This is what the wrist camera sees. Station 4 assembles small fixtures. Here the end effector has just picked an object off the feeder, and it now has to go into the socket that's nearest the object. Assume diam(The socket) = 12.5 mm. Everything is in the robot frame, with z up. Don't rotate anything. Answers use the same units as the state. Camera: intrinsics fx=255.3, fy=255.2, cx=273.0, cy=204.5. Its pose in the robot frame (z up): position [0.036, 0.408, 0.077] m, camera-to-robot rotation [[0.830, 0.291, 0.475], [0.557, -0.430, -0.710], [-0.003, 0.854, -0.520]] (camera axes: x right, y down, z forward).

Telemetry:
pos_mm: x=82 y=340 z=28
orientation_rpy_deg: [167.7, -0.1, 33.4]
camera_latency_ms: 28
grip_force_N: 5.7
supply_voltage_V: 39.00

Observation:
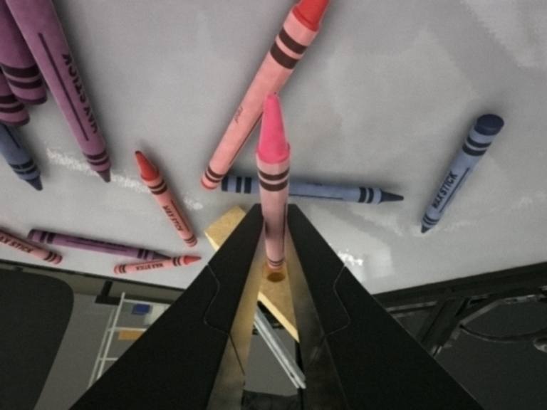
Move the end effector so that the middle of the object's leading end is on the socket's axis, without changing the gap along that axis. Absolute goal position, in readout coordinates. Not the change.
x=82 y=340 z=31
